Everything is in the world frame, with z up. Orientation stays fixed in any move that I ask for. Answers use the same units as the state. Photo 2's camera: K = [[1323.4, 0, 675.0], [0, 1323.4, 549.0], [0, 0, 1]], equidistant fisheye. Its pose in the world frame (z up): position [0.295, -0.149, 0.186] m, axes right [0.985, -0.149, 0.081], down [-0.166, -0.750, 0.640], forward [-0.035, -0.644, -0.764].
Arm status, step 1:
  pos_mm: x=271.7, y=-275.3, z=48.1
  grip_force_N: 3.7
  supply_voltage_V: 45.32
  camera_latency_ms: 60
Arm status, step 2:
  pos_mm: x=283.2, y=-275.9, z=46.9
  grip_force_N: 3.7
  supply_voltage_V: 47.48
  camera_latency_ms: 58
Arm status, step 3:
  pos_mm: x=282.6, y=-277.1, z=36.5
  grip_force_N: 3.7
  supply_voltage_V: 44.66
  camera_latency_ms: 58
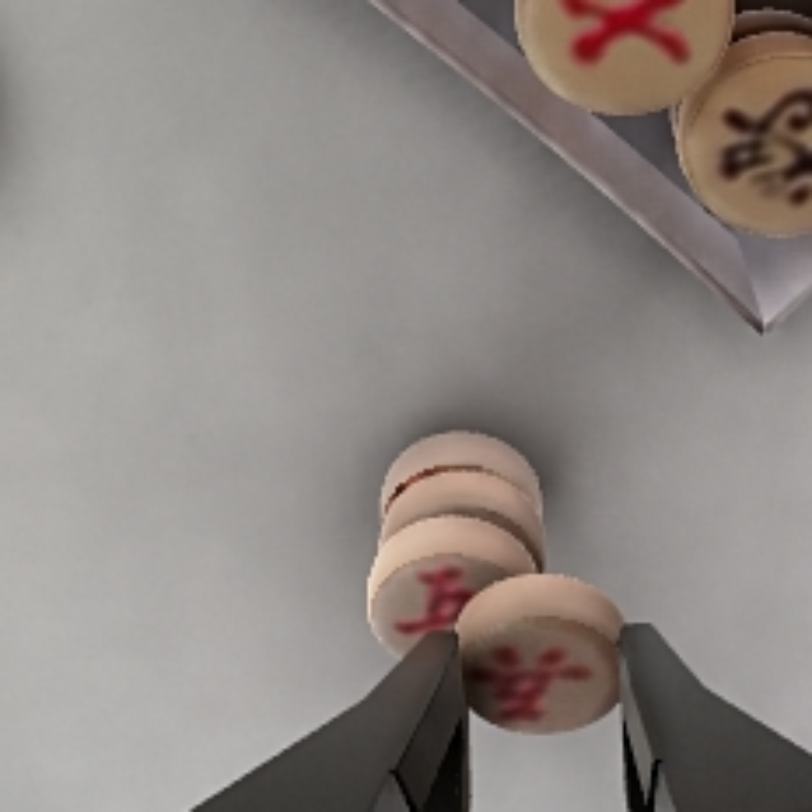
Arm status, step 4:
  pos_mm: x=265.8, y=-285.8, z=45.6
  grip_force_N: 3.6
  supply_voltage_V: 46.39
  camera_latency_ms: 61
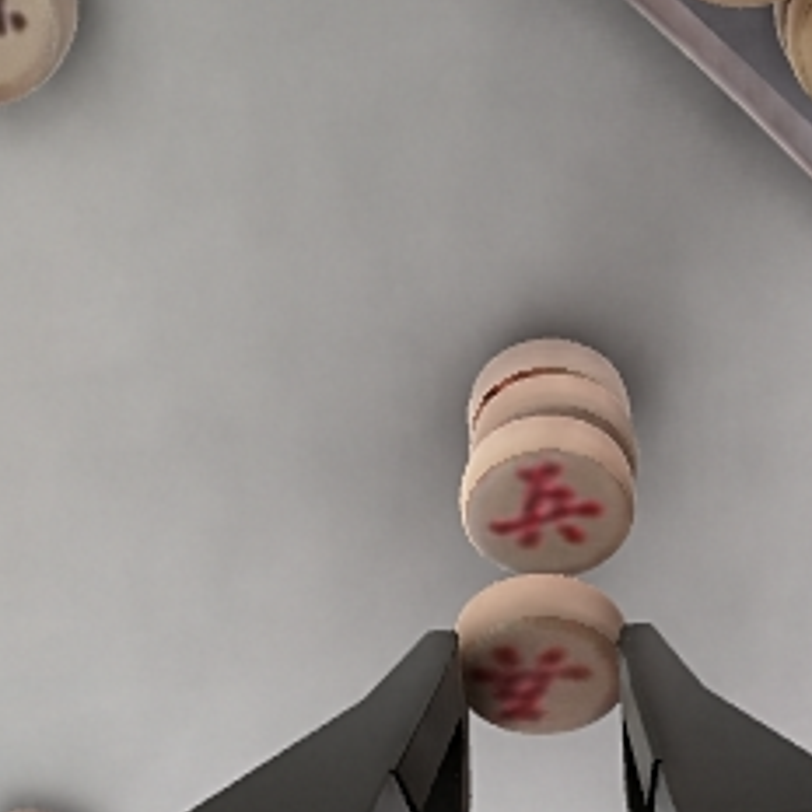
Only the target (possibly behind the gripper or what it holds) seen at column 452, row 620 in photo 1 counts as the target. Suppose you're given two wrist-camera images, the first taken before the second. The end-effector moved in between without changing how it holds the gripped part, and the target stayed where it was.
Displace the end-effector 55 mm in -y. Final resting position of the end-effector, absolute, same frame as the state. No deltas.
x=265.8, y=-340.8, z=45.6
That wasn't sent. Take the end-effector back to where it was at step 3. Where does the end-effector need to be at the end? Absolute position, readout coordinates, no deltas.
x=282.6, y=-277.1, z=36.5
